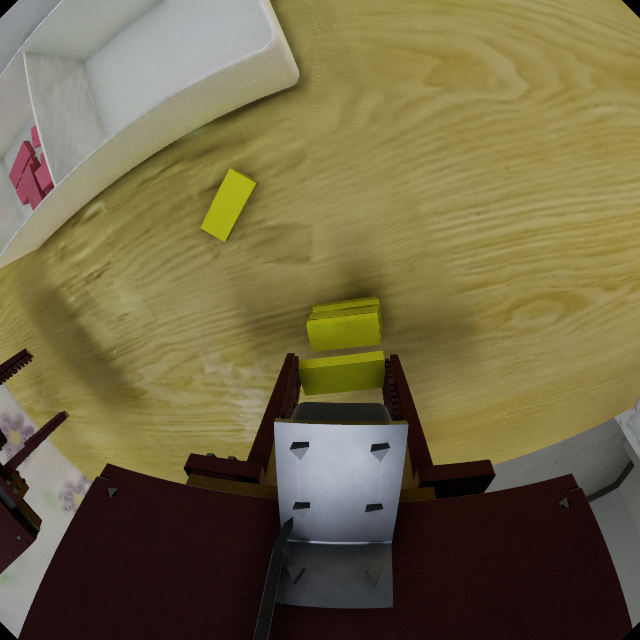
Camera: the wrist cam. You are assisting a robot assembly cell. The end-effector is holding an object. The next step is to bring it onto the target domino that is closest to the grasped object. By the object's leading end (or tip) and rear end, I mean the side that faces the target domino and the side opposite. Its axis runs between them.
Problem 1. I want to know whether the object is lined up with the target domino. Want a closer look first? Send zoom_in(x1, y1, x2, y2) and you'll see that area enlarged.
zoom_in(240, 280, 400, 440)
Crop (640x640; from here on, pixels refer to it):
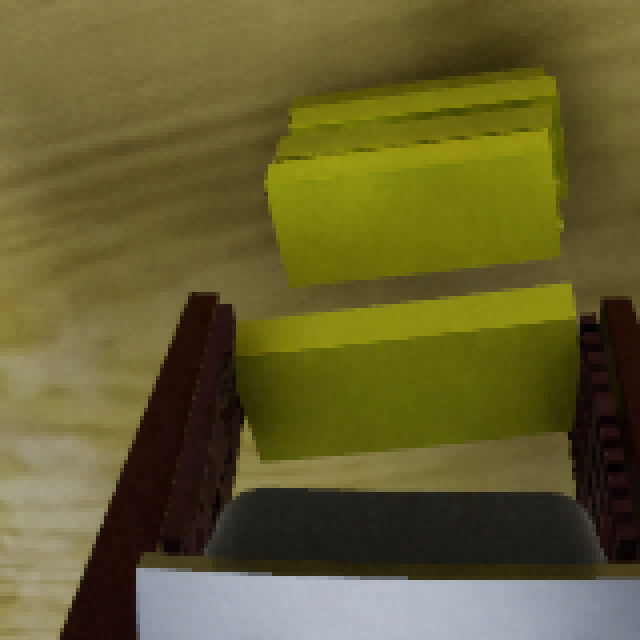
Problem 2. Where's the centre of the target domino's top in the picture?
(415, 222)
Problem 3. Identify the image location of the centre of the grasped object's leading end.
(410, 359)
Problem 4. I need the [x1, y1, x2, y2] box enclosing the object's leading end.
[232, 280, 581, 427]
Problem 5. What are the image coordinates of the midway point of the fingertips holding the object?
(409, 367)
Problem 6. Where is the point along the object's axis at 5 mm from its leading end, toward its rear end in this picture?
(410, 384)
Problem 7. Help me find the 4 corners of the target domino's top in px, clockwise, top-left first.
(262, 184), (552, 149), (563, 259), (287, 290)
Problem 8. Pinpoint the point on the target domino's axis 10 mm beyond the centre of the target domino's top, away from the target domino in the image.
(414, 258)
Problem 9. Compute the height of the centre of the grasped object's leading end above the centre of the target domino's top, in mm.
33.7
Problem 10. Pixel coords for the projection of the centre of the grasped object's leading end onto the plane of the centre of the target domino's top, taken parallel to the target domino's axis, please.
(414, 225)
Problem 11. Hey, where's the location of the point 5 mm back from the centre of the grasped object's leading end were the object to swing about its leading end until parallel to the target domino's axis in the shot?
(410, 382)
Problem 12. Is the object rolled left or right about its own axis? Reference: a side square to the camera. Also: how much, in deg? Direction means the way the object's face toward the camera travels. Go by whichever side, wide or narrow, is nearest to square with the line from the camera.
10° left
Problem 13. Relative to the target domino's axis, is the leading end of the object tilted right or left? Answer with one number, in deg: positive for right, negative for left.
0
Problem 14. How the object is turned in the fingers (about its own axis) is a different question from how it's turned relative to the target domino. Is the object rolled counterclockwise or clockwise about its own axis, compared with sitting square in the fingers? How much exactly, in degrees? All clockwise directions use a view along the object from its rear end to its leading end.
10° counterclockwise
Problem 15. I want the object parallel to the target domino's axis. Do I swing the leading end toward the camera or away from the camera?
away
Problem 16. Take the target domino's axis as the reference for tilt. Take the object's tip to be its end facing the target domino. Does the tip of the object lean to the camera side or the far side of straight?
It leans to the camera side, by 2°.
